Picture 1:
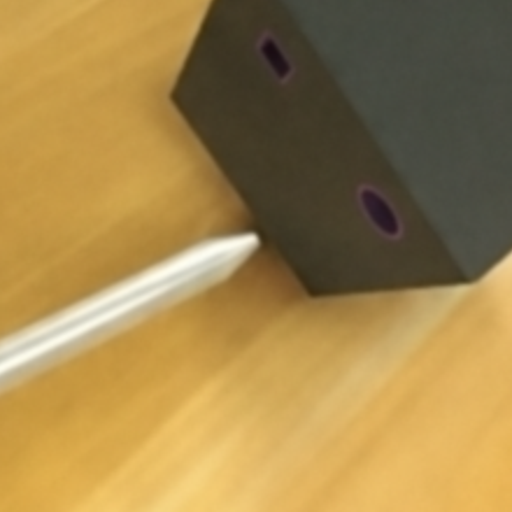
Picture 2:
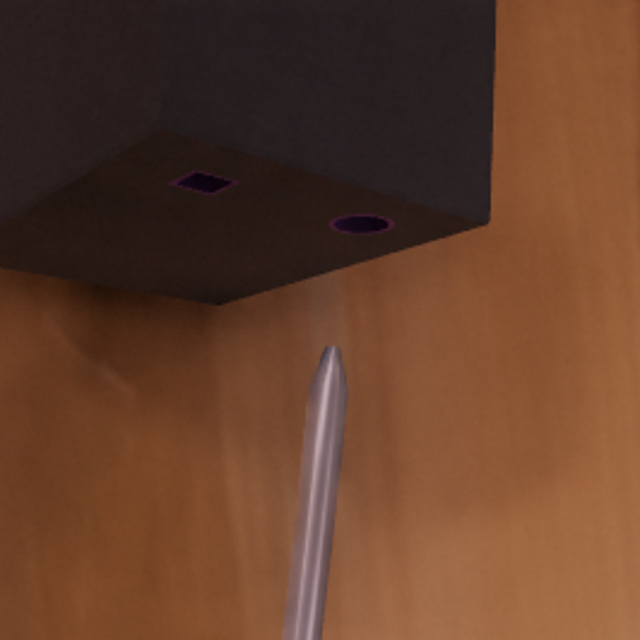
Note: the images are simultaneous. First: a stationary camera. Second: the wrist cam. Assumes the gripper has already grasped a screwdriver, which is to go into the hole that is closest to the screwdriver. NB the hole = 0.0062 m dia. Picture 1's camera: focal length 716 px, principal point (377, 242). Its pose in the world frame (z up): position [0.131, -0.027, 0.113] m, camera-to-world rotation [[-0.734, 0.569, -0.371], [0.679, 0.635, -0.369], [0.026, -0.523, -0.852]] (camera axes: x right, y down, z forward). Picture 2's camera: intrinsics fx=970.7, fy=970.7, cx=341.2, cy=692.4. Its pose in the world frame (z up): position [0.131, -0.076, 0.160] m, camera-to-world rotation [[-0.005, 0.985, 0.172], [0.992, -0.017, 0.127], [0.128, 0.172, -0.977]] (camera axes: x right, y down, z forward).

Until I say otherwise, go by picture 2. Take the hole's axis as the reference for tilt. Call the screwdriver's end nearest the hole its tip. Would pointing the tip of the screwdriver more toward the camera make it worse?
No

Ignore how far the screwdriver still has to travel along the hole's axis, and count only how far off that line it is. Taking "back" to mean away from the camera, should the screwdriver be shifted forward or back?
back

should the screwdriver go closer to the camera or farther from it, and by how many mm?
farther from the camera, 5.3 mm

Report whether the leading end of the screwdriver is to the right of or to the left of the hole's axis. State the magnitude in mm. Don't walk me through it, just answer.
Left, 3.1 mm

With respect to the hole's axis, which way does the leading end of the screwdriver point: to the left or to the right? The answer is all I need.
Right
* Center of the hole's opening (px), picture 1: (379, 212)
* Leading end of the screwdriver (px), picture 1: (255, 239)
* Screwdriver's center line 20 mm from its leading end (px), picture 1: (65, 333)
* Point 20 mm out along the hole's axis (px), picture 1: (238, 319)
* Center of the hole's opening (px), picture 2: (361, 224)
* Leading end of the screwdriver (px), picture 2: (332, 347)
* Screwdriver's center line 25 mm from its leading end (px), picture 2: (308, 576)
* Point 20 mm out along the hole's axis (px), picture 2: (359, 409)
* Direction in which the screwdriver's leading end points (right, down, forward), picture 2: [0.11, -0.99, -0.06]
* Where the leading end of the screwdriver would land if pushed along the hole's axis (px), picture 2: (333, 209)
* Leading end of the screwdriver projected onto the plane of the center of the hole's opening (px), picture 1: (357, 167)

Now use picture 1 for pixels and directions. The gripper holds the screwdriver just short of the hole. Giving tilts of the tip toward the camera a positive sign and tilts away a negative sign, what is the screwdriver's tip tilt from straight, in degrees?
-2°
